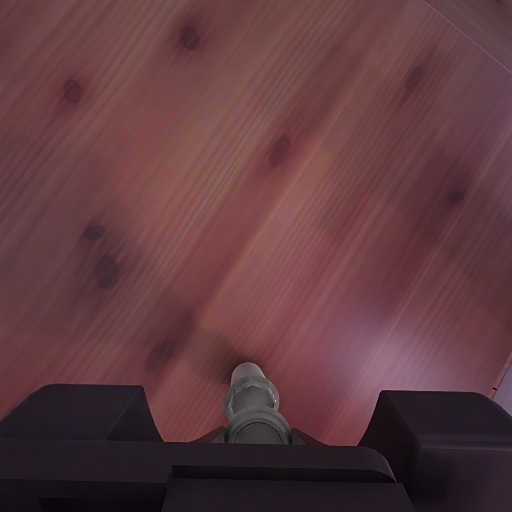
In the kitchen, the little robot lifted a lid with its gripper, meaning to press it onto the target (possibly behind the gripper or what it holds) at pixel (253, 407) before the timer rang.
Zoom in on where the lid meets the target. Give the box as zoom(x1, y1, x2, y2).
zoom(190, 350, 350, 510)
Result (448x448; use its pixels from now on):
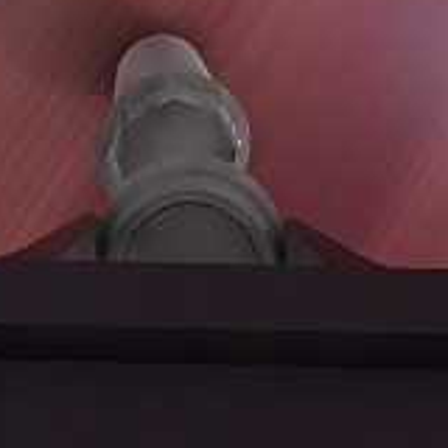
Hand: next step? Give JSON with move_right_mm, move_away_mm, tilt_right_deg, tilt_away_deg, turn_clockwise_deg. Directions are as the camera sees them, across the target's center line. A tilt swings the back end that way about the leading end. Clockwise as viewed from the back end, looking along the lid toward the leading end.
{"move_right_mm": 0.8, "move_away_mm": -1.8, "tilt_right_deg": 7, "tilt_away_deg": 7, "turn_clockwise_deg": 0}
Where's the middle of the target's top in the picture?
[176, 159]
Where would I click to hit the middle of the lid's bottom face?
[190, 254]
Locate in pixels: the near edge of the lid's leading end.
[172, 155]
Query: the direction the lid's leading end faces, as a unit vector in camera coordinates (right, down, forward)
[0.01, 0.08, 1.00]
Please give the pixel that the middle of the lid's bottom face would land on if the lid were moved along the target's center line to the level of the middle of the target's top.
[174, 168]
